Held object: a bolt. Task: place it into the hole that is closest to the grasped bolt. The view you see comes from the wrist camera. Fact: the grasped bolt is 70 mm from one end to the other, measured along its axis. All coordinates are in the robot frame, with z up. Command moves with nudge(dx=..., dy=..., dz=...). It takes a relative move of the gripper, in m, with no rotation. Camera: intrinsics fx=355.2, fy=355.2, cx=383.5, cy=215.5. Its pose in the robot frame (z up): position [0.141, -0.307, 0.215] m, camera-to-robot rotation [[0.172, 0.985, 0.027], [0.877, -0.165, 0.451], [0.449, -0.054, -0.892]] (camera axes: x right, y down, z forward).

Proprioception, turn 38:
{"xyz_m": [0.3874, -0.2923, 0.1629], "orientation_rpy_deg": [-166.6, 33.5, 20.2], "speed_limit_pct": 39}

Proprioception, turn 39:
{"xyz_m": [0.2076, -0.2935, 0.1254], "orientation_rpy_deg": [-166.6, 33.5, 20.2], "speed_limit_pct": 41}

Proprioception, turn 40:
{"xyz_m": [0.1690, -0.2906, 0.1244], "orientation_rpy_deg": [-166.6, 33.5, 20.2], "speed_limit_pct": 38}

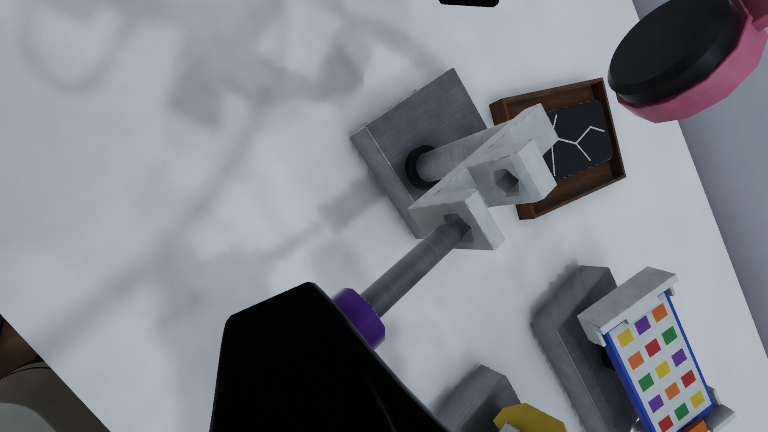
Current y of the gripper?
-0.2906 m

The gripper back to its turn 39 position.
nudge(dx=0.0386, dy=-0.0029, dz=0.0010)
